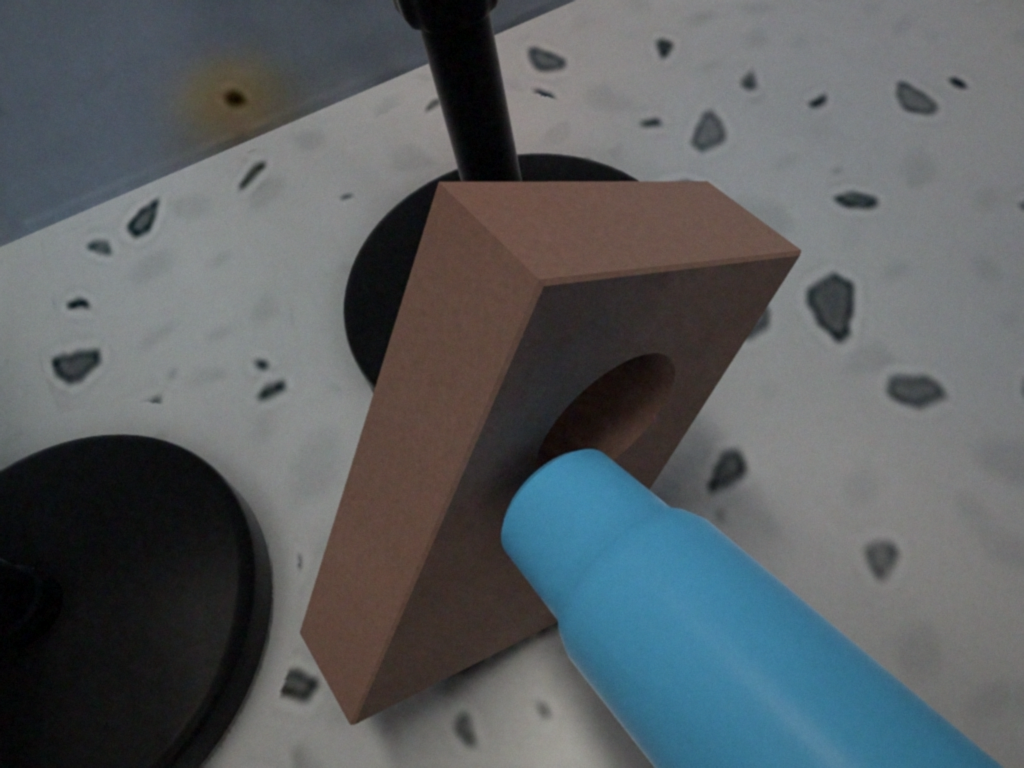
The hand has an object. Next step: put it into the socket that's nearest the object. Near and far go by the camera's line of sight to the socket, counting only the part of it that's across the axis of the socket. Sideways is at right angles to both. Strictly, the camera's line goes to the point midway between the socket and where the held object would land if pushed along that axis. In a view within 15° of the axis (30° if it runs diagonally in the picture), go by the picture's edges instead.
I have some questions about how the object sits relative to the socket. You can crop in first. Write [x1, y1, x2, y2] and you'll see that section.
[220, 138, 850, 768]
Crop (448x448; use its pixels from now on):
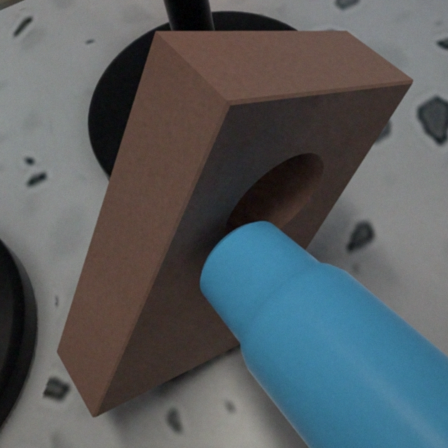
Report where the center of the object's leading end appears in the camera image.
(236, 257)
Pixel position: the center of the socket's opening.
(275, 202)
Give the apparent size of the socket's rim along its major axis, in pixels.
127
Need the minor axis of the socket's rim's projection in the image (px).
51
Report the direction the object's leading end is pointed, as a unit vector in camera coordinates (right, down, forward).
[-0.58, -0.54, 0.61]
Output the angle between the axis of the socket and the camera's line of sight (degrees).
66
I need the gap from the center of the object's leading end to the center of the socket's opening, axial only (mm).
6.0
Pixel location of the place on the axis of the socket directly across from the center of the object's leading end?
(291, 219)
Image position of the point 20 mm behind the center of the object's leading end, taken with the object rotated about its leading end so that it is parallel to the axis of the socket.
(292, 323)
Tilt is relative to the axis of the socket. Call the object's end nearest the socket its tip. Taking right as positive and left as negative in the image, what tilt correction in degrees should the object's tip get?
4°
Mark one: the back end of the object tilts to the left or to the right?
right
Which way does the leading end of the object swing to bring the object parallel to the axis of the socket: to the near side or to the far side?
Near side
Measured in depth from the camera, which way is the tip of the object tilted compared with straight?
Away from the camera
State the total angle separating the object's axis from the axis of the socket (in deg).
9
